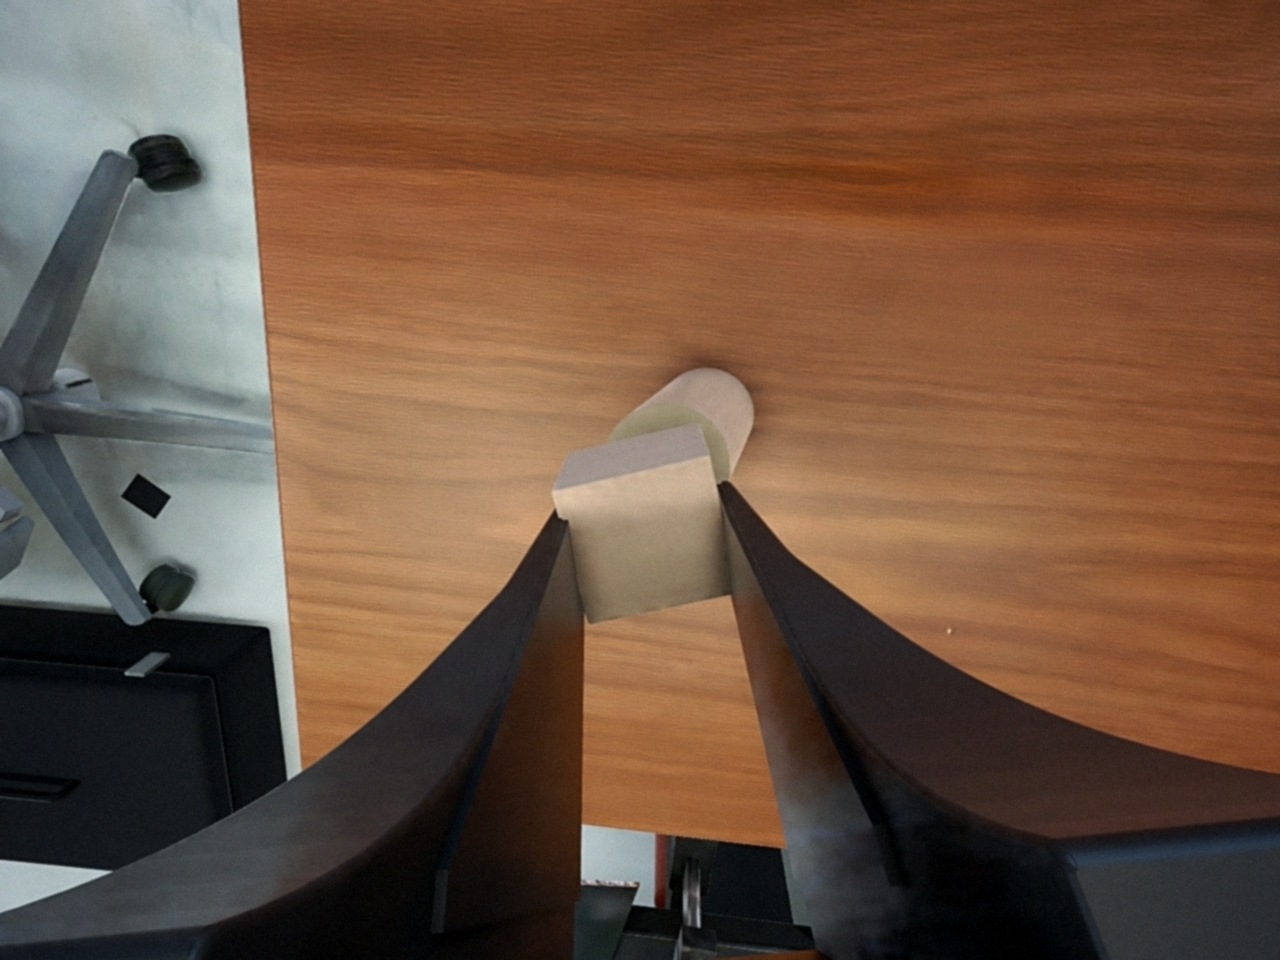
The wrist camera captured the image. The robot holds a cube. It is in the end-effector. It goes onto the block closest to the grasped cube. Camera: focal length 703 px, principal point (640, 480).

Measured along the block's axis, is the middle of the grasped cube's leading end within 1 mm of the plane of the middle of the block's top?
no
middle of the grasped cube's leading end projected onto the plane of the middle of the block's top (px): (650, 476)
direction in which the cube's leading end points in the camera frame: [0.00, -0.30, 0.95]
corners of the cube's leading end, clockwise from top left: (566, 451), (699, 421), (724, 539), (597, 566)

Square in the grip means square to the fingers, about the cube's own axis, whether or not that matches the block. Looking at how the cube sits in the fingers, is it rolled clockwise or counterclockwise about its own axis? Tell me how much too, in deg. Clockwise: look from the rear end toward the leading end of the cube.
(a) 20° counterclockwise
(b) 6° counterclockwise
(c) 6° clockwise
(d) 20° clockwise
b
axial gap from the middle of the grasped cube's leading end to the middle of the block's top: 15.3 mm
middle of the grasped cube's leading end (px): (646, 496)

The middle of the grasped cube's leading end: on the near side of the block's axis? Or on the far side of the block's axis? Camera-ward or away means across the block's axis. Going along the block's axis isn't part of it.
far side

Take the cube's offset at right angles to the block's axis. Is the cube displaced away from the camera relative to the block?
Yes

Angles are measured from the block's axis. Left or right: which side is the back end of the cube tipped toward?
Right

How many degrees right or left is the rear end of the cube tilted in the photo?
4° right.
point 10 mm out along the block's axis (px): (665, 478)
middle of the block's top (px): (666, 466)
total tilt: 4°
